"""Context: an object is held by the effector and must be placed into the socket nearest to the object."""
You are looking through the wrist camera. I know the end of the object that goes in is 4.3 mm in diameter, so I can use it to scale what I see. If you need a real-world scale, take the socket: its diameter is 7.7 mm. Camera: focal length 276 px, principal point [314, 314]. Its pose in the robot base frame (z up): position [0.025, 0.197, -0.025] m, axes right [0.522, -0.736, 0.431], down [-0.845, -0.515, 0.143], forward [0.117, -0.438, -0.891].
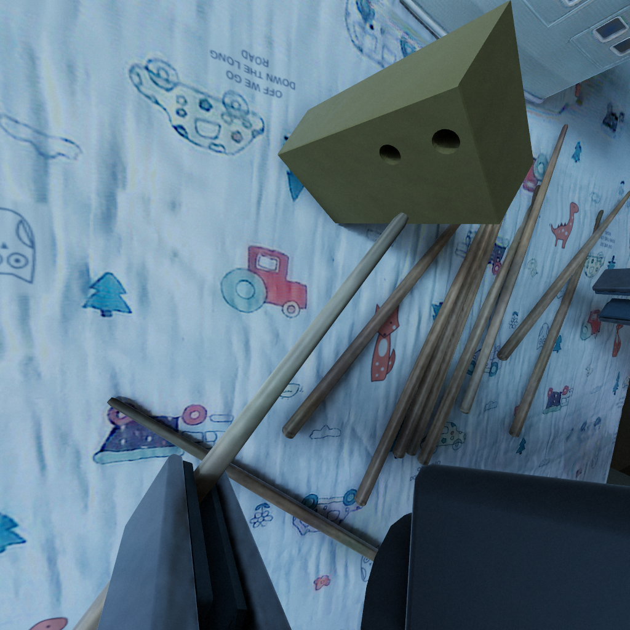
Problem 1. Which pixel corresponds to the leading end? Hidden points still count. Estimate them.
[404, 215]
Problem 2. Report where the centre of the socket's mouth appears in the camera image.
[445, 142]
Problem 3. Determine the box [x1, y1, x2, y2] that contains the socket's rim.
[431, 129, 460, 154]
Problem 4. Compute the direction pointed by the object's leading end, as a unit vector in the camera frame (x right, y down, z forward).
[0.60, -0.79, -0.07]
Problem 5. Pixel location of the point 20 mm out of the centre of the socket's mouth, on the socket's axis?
[410, 200]
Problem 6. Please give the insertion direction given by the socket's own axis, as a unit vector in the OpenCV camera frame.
[0.52, -0.85, 0.12]
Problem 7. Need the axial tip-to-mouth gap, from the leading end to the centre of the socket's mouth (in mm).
24.9 mm
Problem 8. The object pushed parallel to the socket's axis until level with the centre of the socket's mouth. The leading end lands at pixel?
[449, 141]
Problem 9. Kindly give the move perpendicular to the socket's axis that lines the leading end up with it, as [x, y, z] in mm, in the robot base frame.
[0.0, 0.3, -0.9]
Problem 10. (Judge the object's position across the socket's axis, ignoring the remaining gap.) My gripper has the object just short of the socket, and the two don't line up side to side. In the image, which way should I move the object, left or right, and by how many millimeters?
Left, 0.8 mm
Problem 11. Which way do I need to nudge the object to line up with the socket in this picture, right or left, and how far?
Left, 0.8 mm
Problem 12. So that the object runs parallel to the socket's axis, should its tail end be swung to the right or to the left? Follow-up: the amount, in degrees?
Right, 6°
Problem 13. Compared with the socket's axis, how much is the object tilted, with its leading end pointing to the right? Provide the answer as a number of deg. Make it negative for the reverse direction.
6
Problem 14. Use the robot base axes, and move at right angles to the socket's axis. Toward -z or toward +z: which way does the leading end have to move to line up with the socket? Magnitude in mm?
-z, 0.9 mm
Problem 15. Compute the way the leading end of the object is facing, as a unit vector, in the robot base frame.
[0.98, 0.00, 0.21]
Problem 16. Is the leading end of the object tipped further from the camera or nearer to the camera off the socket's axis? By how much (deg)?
Nearer, 10°
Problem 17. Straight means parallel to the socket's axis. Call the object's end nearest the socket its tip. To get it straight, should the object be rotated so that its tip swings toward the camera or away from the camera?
Away from the camera
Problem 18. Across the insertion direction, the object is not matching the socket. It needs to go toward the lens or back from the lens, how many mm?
Back from the lens, 0.6 mm.
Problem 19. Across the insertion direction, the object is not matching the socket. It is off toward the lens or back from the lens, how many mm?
Toward the lens, 0.6 mm.
